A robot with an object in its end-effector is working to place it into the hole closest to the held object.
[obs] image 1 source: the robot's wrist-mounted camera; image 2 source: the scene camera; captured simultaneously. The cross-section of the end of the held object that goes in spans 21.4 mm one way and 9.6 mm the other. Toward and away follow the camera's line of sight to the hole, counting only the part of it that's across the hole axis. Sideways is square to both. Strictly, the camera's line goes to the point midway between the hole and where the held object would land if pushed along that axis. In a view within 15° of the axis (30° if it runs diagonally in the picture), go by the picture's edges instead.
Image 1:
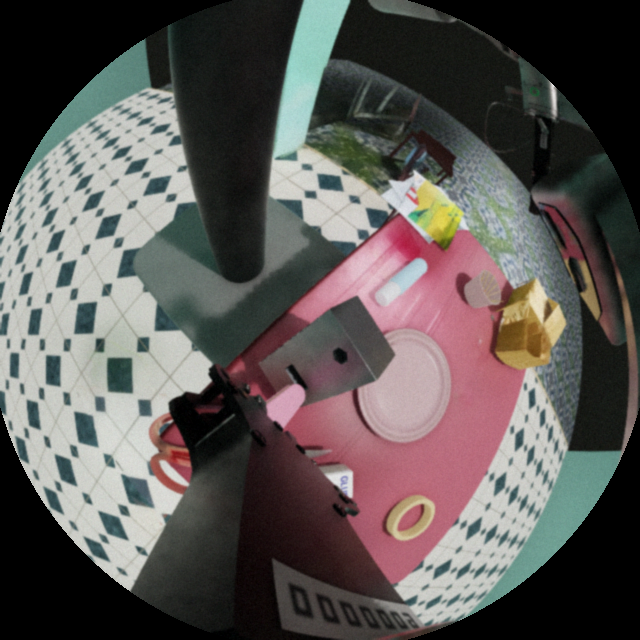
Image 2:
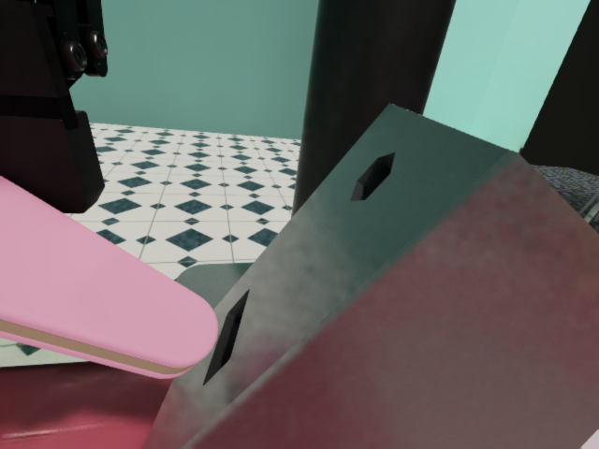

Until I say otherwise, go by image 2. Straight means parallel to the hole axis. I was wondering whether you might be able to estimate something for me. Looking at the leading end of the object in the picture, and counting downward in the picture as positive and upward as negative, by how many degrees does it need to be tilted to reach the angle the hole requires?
+3°
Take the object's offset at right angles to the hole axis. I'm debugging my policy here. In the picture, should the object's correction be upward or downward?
Upward
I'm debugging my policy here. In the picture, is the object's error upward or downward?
Downward
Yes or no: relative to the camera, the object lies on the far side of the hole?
No
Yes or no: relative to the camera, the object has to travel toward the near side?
No
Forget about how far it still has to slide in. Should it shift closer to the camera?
No
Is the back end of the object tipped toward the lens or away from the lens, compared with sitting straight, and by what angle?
Toward the lens, 5°
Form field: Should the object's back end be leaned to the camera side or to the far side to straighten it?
The back end should be leaned 5° to the far side.
